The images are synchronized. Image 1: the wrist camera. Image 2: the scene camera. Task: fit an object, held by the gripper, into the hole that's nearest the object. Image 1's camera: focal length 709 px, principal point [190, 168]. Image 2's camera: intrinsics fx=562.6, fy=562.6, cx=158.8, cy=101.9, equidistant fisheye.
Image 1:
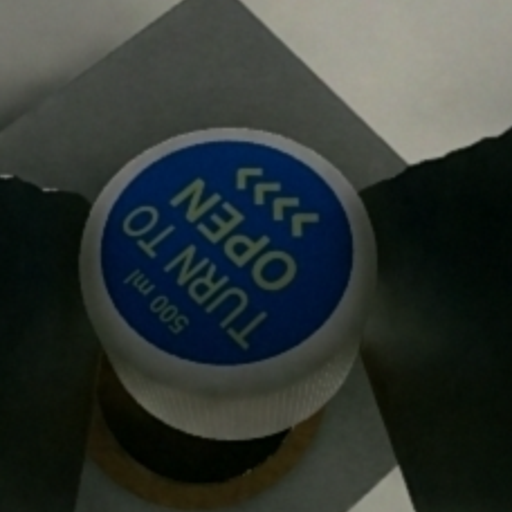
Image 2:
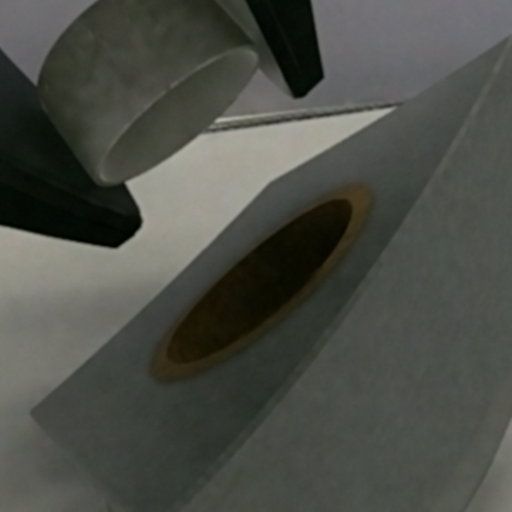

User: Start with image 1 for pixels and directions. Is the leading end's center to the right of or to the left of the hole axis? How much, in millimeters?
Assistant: Right, 6 mm
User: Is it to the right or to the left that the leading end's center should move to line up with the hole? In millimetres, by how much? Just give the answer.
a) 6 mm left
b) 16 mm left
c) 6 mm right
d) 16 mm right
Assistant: a
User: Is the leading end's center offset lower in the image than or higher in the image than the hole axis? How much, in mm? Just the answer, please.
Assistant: Higher, 4 mm
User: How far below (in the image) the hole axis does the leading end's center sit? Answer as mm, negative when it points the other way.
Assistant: -4
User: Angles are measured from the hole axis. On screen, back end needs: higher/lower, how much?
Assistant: Lower, 13°
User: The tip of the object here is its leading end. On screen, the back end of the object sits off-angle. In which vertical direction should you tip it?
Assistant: Down
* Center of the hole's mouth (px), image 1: [194, 361]
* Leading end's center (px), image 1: [230, 306]
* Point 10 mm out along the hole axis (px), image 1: [188, 353]
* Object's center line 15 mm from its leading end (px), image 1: [225, 245]
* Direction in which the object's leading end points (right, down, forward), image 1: [0.08, 0.56, 0.82]
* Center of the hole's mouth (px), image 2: [257, 278]
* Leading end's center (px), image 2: [181, 120]
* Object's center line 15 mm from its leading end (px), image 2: [120, 45]
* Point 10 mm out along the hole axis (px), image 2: [210, 226]
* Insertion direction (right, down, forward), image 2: [0.65, 0.75, -0.10]
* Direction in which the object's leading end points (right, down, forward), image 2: [0.60, 0.74, -0.31]
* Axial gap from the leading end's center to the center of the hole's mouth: 24 mm
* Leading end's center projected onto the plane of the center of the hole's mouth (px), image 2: [289, 244]
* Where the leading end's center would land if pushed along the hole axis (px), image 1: [235, 335]
